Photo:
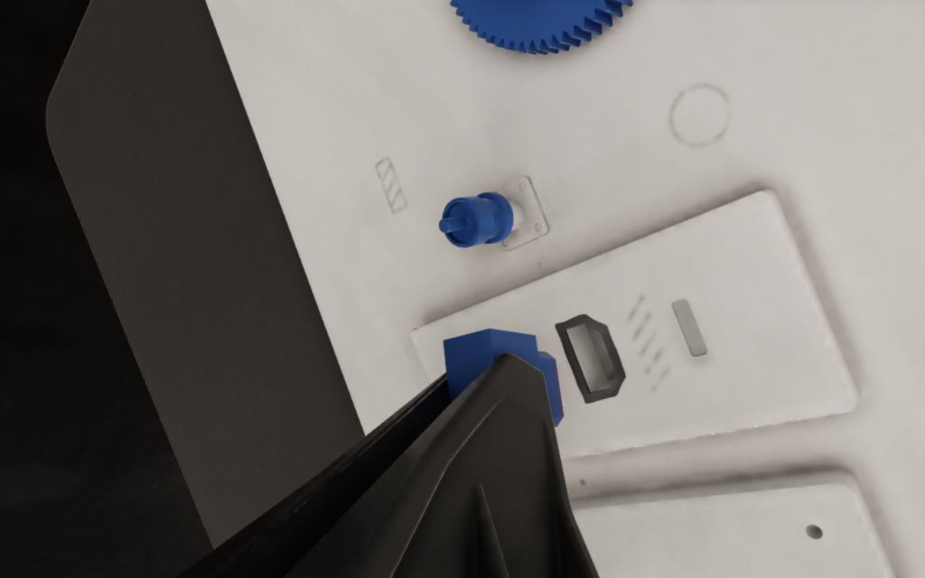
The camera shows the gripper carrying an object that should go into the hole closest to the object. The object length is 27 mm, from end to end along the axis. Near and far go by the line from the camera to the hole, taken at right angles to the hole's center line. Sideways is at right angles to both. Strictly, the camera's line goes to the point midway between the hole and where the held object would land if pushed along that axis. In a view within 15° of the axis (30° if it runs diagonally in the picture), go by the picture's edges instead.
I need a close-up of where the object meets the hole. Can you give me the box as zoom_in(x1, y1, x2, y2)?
zoom_in(500, 280, 680, 460)
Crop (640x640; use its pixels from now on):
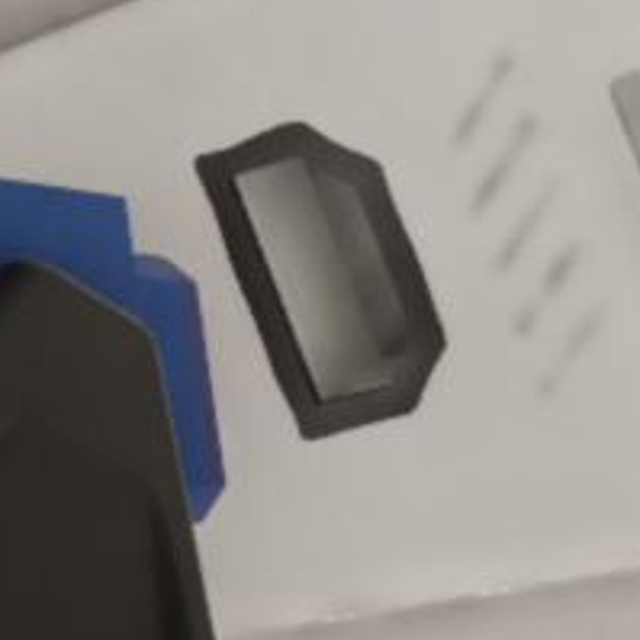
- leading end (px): (157, 391)
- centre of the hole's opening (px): (326, 276)
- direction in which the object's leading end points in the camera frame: [0.62, 0.14, 0.77]
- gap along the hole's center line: 32 mm
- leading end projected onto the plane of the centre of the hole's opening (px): (371, 258)
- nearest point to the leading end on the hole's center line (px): (109, 410)
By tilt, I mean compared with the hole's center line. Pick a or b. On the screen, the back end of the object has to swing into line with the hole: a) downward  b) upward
a
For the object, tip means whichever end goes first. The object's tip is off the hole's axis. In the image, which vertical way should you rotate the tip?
Up
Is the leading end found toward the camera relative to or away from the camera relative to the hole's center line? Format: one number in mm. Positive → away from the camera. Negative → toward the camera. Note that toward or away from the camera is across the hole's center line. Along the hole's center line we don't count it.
-4
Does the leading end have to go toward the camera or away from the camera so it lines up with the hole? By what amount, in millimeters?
away, 4 mm
